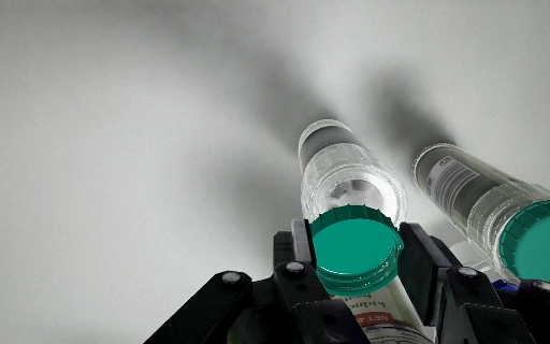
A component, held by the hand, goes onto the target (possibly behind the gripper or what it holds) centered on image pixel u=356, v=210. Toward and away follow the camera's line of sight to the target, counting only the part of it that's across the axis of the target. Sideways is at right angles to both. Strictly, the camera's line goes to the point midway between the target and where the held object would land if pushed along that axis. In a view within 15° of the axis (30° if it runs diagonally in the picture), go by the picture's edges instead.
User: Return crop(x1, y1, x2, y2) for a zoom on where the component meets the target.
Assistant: crop(240, 120, 450, 330)
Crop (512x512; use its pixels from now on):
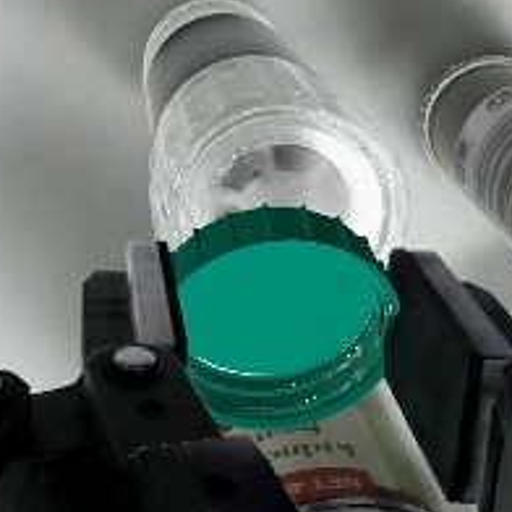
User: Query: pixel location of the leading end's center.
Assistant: (267, 293)
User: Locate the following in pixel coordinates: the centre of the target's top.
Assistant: (283, 220)
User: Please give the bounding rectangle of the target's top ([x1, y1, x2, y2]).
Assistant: [180, 120, 387, 315]
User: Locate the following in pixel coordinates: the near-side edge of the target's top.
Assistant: (246, 128)
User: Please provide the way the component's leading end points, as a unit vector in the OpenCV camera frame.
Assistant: [0.02, -0.52, 0.86]
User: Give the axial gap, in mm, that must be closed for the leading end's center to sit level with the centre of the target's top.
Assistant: 13 mm
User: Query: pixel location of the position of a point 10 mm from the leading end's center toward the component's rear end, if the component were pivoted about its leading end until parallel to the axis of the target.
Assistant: (276, 320)
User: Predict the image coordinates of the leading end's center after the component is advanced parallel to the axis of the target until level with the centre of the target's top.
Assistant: (256, 262)
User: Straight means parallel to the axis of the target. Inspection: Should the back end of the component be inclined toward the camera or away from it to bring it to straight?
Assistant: The back end should be inclined 14° toward the camera.
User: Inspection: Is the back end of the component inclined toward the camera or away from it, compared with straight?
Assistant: The back end is inclined 14° away from the camera.
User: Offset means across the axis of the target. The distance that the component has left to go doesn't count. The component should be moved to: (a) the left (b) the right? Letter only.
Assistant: b
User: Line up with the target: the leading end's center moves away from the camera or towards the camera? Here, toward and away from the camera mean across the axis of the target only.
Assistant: towards
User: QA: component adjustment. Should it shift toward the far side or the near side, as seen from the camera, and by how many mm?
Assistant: Near side, 6 mm
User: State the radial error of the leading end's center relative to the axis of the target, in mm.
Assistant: 9 mm
